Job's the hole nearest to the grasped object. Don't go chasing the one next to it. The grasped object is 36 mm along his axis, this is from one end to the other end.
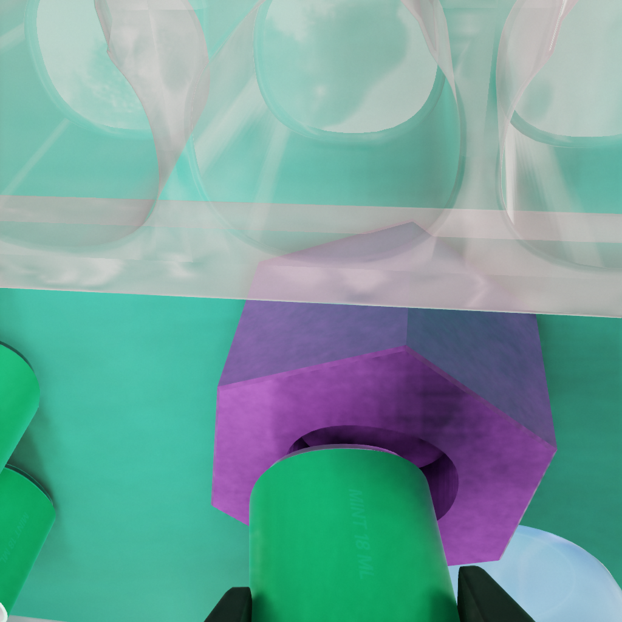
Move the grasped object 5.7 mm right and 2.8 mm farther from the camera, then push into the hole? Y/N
No. Tilt the grasped object's rear end 11° left, pivoting on its leading end. Then make that move, and guide it straight in.

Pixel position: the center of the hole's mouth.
[369, 481]

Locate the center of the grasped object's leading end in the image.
[336, 483]

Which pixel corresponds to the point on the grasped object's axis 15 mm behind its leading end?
[345, 558]

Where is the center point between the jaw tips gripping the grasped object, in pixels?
[354, 611]

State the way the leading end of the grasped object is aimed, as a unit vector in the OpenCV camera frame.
[-0.06, -0.62, 0.78]

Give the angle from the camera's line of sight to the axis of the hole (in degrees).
52

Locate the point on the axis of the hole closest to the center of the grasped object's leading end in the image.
[367, 497]

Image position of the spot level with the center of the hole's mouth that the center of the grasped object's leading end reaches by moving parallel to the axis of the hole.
[338, 467]

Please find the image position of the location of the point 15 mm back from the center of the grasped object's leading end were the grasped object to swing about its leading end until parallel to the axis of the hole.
[326, 558]
